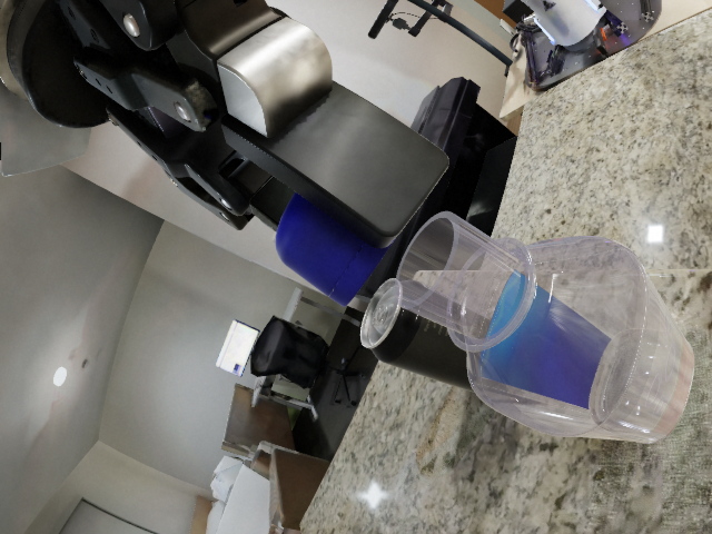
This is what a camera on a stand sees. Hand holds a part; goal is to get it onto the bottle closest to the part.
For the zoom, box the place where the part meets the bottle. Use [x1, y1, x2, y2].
[240, 90, 520, 370]
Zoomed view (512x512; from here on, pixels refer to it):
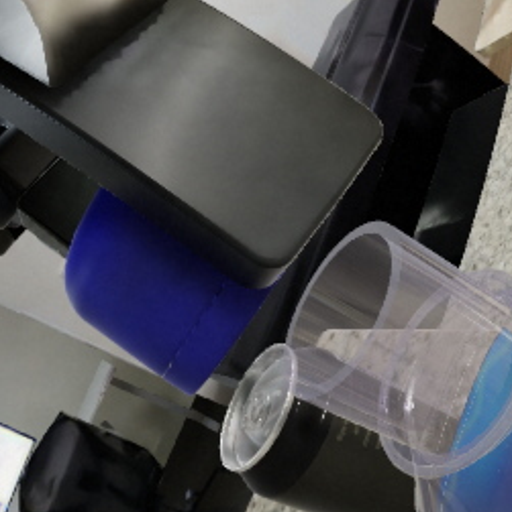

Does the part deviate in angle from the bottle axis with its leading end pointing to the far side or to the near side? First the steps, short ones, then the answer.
If it were straight, the part would be seen about 72° from end-on
It's seen about 87° from end-on
Its back end leans 87 - 72 = 15° to the far side, so its leading end points to the near side
Answer: Near side

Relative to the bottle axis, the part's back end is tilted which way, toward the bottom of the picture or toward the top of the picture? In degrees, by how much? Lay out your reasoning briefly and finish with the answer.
Leading end at (261, 291)
10 mm back along its center line: (192, 245)
If it were straight, that would be at (188, 254)
The difference has a component of 9.8 px toward the top of the picture
At about 8.39 px/mm, that's 9.8 / 8.39 = 1.2 mm
Its back end leans asin(1.2 / 10) = 7° that way, so its leading end points toward the bottom of the picture
Answer: 7° up

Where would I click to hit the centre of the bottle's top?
(336, 307)

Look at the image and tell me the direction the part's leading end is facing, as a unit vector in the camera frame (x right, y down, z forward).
[0.83, 0.56, 0.01]

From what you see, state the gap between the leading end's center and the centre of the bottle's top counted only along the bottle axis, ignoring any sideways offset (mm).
10.2

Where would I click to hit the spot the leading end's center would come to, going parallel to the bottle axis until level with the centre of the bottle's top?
(329, 326)
